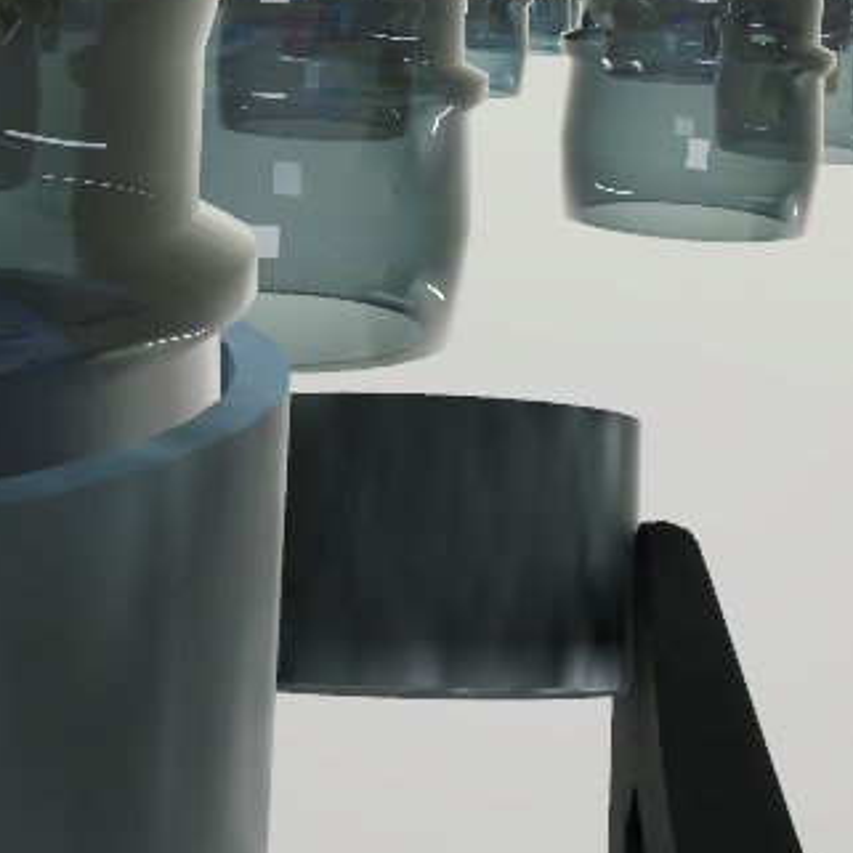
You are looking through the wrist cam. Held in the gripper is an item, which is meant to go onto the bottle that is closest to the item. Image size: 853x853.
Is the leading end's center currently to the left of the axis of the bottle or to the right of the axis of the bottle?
right
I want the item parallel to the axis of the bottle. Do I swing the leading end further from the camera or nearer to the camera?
nearer
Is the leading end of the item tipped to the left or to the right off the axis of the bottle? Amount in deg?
1° right
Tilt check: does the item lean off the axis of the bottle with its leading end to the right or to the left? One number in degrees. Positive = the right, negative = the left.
1
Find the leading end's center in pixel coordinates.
[429, 416]
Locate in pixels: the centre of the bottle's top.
[269, 325]
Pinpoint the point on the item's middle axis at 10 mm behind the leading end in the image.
[421, 572]
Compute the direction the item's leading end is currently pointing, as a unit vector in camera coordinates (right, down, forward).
[0.03, -0.97, 0.24]
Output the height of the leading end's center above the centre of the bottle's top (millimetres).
5.5
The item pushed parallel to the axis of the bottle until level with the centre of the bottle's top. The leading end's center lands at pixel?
[434, 334]
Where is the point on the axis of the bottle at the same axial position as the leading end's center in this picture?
[265, 407]
